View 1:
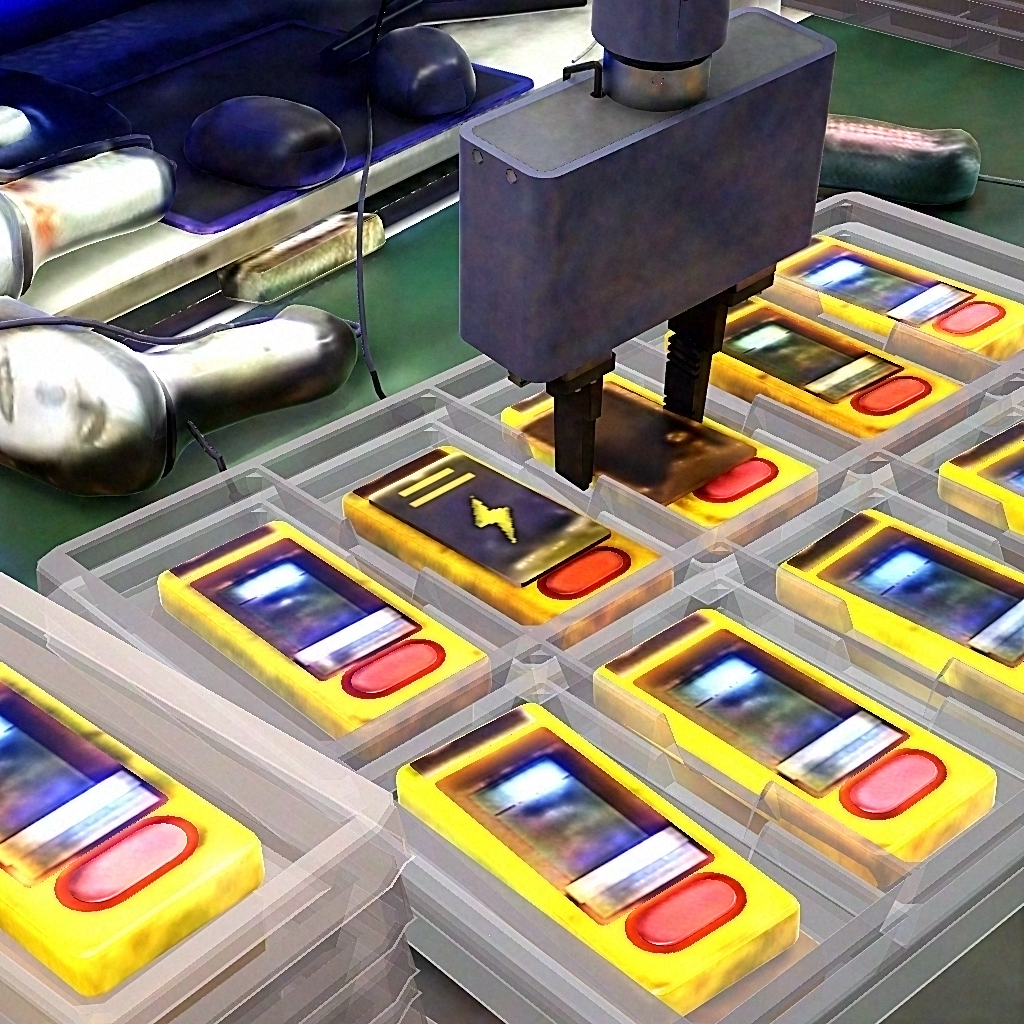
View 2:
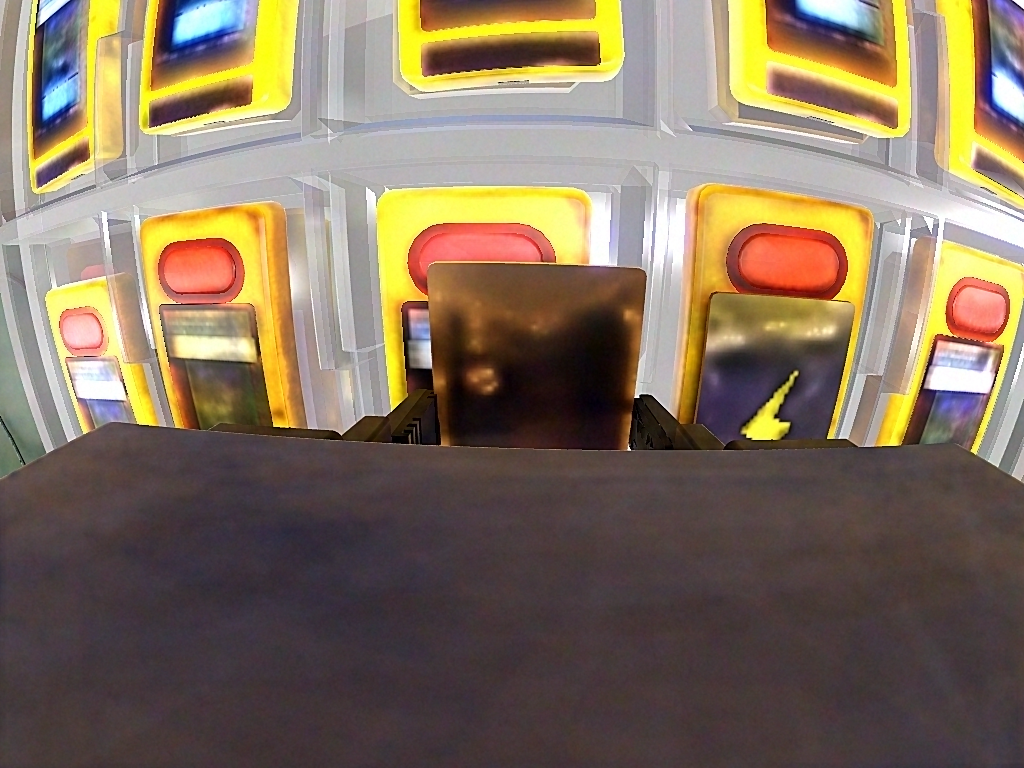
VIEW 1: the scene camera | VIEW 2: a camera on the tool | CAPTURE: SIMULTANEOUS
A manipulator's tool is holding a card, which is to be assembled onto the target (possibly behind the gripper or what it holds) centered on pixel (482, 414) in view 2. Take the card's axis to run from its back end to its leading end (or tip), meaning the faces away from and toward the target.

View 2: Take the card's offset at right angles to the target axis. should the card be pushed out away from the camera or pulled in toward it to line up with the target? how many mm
pushed out away from the camera, 5.3 mm

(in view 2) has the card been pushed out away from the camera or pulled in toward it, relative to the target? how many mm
pulled in toward the camera, 5.3 mm

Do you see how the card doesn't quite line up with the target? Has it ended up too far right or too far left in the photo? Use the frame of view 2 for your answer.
It's ended up too far right.

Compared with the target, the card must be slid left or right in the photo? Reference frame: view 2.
Left
